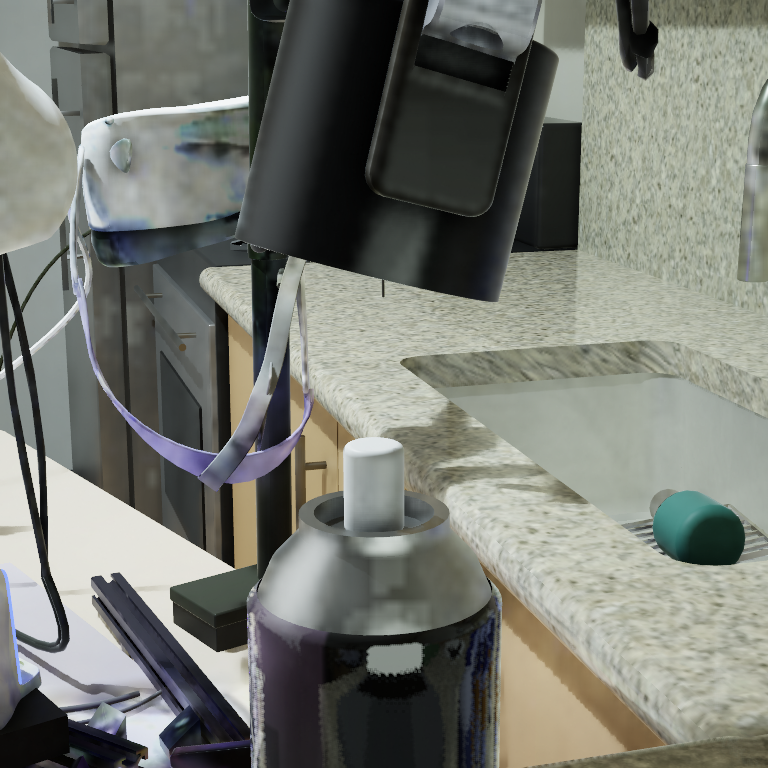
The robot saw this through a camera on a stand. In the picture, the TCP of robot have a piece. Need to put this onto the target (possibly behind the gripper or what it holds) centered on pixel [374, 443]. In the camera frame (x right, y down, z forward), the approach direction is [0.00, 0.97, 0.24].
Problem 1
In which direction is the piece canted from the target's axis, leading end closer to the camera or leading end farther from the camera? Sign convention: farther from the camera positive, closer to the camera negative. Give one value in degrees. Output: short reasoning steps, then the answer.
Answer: Leading end at (366, 270)
10 mm back along its center line: (379, 218)
If it were straight, that would be at (366, 217)
The difference has a component of 0.8 px farther from the camera
At about 0.7 px/mm, that's 0.8 / 0.7 = 1.1 mm
Its back end leans asin(1.1 / 10) = 6° that way, so its leading end points closer to the camera
=> -6
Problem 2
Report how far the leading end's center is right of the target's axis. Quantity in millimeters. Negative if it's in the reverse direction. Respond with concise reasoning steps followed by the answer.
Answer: Leading end at (366, 270), target at (374, 443)
Gap along the axis ≈ 34.6 mm
Pushed straight on, it lands at (366, 445)
Its miss has a component of 7.3 px left
Scale that way ≈ 5.11 px/mm
Offset = 7.3 / 5.11 = 1.4 mm
=> -1.4
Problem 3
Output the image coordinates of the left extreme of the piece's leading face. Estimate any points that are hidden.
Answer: (234, 237)
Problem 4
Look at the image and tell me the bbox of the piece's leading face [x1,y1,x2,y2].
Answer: [235, 237, 497, 303]
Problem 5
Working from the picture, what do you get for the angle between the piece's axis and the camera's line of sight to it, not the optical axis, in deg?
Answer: 87
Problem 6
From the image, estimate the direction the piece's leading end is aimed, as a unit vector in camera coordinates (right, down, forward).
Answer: [-0.24, 0.96, 0.12]
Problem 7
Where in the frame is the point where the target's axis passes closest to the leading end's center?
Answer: (374, 269)
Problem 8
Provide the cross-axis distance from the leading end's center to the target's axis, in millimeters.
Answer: 1.7
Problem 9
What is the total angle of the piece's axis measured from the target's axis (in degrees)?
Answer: 16
